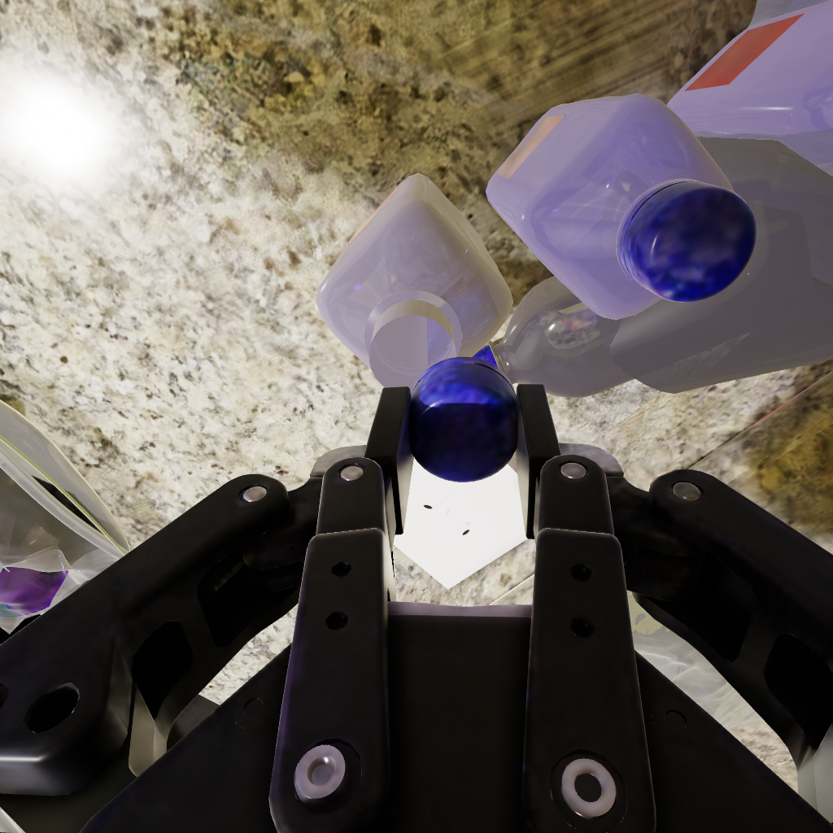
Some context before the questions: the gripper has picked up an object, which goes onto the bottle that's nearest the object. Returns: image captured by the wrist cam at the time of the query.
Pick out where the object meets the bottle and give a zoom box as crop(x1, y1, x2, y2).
crop(330, 220, 660, 550)
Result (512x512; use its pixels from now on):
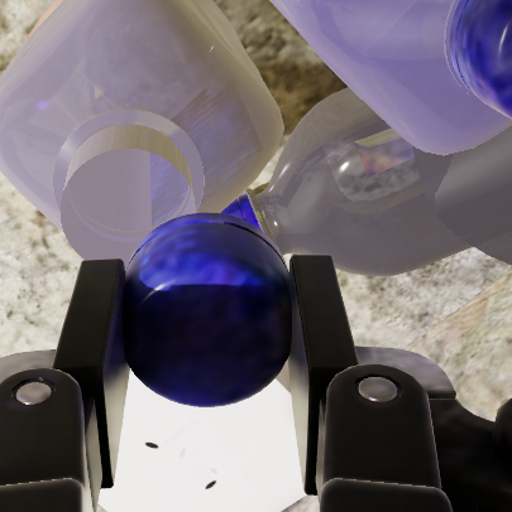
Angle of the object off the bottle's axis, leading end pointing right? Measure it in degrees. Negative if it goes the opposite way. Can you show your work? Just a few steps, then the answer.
Leading end at [206, 287]
10 mm back along its center line: [205, 315]
If it were straight, that would be at [210, 314]
The difference has a component of 5.4 px left
At about 5.72 px/mm, that's 5.4 / 5.72 = 0.9 mm
Its tail end leans asin(0.9 / 10) = 5° that way, so its leading end points right
Answer: 5
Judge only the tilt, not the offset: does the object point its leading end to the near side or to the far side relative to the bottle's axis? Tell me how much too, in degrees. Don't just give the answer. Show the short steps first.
If it were straight, the object would be seen about 28° from end-on
It's seen about 29° from end-on
Its tail end leans 29 - 28 = 1° to the far side, so its leading end points to the near side
Answer: 1 degree to the near side
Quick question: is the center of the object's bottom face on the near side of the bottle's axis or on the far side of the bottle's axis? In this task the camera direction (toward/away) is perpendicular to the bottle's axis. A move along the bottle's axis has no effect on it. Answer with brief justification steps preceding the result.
Leading end at [206, 287], bottle at [128, 214]
Gap along the axis ≈ 10.8 mm
Pushed straight on, it lands at [202, 262]
Its miss has a component of 54.7 px to the far side
Scale that way ≈ 4.7 px/mm
Offset = 54.7 / 4.7 = 11.6 mm
Answer: Far side
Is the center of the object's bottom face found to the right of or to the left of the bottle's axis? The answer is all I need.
Right
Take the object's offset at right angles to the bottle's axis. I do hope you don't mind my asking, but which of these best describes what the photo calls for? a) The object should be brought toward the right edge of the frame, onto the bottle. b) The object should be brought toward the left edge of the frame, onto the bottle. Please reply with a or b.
b
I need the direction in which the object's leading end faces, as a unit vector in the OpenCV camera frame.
[0.09, -0.50, 0.86]
